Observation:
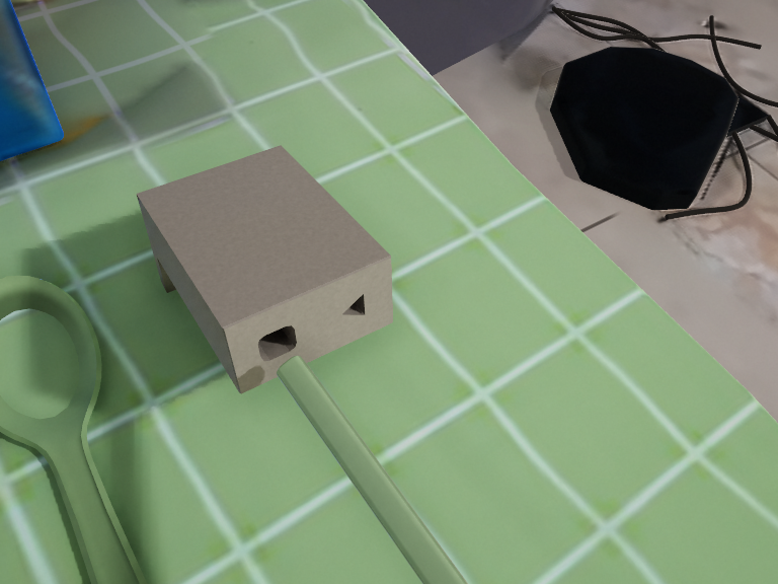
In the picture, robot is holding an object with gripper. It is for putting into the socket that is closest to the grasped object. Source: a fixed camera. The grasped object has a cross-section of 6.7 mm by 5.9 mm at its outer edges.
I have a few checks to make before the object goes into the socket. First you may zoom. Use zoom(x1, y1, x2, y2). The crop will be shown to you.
zoom(240, 270, 420, 450)
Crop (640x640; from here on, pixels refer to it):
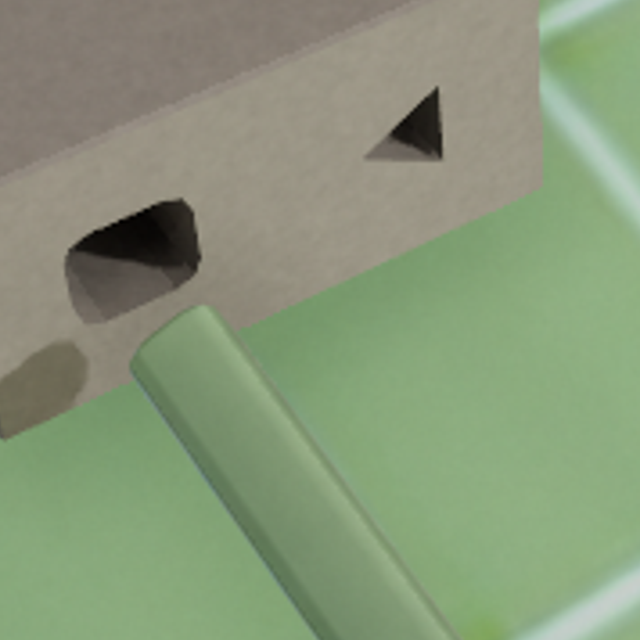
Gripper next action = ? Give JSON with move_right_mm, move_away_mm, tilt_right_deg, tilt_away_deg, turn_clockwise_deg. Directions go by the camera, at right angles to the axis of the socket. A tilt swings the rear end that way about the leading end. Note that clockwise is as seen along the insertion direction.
{"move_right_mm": 0.7, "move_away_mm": 0.1, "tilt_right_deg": 0, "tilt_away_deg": 1, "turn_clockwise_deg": 21}
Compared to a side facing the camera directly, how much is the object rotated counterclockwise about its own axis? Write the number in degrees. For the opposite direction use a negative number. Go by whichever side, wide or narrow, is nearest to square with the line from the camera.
4
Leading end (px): (177, 343)
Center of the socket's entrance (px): (133, 262)
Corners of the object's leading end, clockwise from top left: (114, 354), (199, 287), (238, 332), (155, 398)
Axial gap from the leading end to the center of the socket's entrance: 7.8 mm
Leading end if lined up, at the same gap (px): (186, 337)
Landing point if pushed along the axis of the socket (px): (124, 268)
